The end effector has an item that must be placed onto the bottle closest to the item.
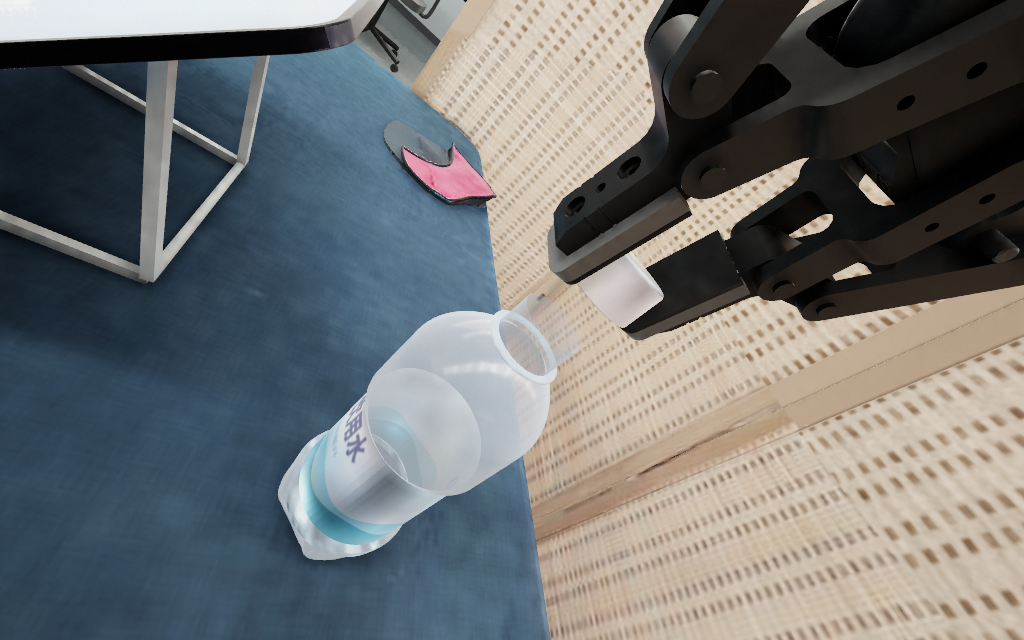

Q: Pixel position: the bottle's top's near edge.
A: (508, 359)

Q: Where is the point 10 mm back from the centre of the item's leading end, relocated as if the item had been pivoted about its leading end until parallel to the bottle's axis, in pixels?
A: (619, 269)

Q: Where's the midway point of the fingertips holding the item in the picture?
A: (609, 277)

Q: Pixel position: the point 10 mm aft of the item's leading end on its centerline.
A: (619, 269)

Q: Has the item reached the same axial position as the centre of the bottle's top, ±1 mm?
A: no

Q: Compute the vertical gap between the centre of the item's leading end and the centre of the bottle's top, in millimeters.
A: 31.6

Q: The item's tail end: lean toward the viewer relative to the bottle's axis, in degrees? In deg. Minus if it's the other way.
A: -5

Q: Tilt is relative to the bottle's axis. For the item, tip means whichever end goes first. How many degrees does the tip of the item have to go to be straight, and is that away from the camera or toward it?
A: 5°, away from the camera

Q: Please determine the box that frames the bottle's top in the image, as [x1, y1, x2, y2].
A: [492, 310, 557, 383]

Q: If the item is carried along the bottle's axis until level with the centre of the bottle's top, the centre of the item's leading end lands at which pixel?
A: (525, 345)

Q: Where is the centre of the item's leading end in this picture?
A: (594, 289)

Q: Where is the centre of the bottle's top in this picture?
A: (526, 345)

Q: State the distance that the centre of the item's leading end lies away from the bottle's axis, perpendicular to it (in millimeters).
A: 0.6
